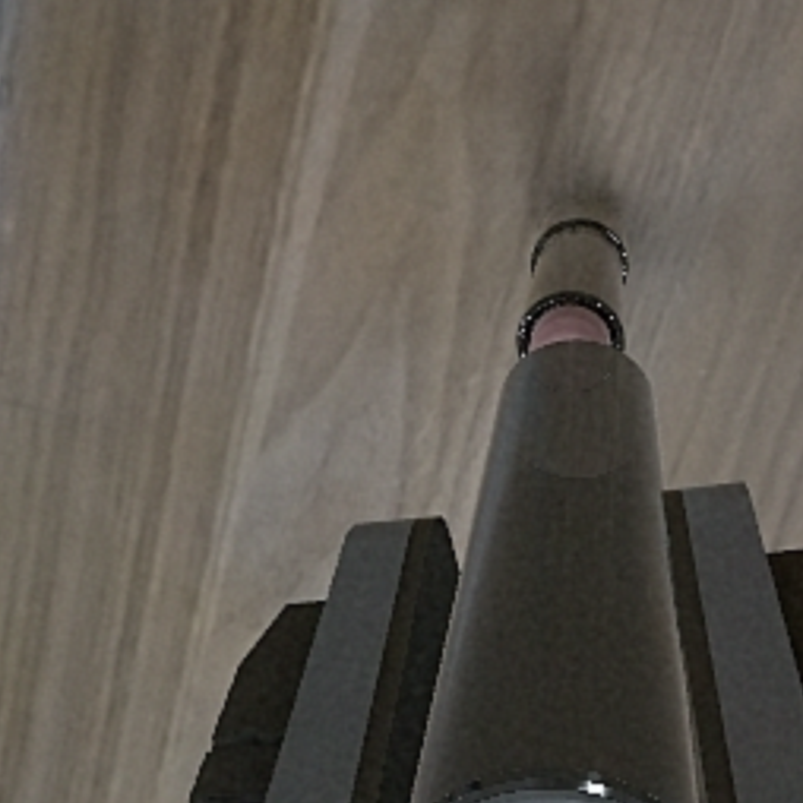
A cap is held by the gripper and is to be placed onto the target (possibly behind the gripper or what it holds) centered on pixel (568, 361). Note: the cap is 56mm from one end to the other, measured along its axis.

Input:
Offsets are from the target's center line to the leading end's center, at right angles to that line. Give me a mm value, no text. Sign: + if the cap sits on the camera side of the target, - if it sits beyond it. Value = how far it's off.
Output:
1.8

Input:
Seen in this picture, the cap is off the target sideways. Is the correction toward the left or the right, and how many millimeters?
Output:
Toward the left, 1.7 mm

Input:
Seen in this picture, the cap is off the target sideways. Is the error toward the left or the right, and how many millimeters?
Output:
Toward the right, 1.7 mm

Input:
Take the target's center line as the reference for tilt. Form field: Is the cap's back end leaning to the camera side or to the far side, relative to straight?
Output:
The back end leans 4° to the far side.
